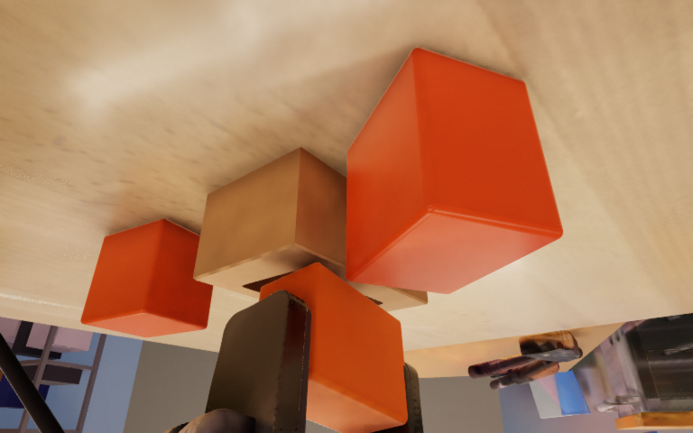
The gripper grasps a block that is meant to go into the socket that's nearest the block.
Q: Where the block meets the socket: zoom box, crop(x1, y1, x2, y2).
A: crop(190, 73, 550, 433)
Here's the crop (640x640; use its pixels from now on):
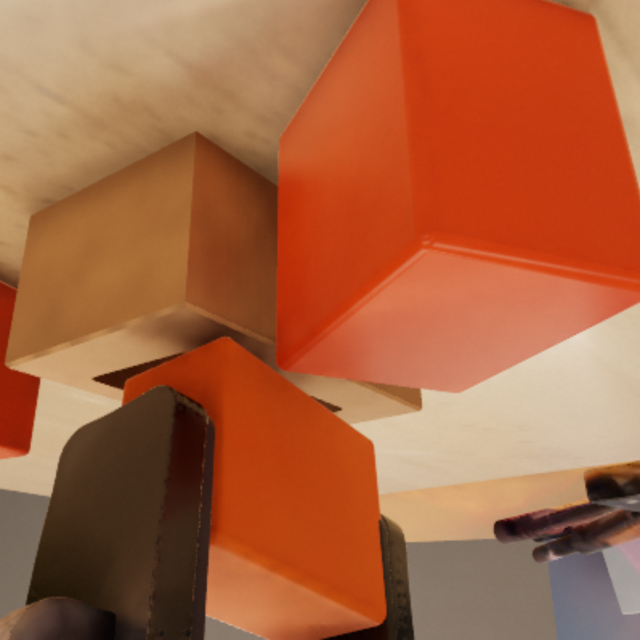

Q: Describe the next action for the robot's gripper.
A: Tilt the block's rear end 15° to the far side, pivoting on its leading end. Shift the block 5.3 mm left and 17.8 mm to the far side. Then guide it straight in.

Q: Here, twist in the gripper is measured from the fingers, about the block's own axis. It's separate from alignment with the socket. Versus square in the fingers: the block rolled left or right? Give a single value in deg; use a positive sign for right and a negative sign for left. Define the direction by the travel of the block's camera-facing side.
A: 1
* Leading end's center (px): x=257, y=410
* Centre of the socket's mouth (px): x=225, y=395
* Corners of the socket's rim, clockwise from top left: x=87, y=379, x=190, y=348, x=347, y=410, x=250, y=429
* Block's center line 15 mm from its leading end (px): x=254, y=506
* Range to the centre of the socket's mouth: 13.7 cm
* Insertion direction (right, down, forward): [0.00, -0.89, 0.46]
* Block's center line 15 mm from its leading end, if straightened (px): x=255, y=515
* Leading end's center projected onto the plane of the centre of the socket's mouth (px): x=258, y=362
